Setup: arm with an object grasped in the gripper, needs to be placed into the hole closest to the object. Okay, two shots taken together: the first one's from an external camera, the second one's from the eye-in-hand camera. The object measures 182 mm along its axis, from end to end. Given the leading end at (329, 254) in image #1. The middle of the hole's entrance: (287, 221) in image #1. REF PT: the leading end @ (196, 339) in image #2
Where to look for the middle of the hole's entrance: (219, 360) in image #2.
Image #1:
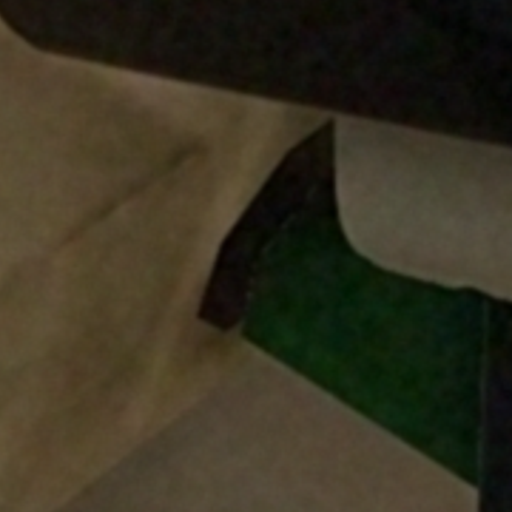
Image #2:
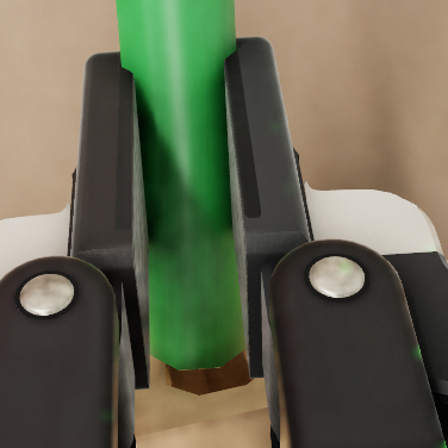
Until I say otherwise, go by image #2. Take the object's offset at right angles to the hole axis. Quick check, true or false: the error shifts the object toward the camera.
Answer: False

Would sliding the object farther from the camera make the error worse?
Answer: Yes

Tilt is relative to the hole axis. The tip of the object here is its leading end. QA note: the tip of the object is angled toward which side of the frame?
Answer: Left

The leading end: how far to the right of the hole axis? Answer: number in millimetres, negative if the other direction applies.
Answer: -2

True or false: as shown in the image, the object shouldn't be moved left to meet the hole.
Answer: True

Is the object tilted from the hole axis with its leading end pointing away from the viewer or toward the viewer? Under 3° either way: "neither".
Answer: Away

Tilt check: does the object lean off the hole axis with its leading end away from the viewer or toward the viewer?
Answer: Away
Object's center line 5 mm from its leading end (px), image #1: (391, 291)
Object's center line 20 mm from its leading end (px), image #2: (188, 213)
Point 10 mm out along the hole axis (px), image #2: (202, 295)
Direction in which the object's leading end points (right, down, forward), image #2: [0.07, 0.92, 0.38]
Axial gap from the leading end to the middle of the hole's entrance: 2 mm
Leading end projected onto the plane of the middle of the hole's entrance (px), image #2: (200, 353)
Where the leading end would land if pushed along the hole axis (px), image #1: (299, 238)
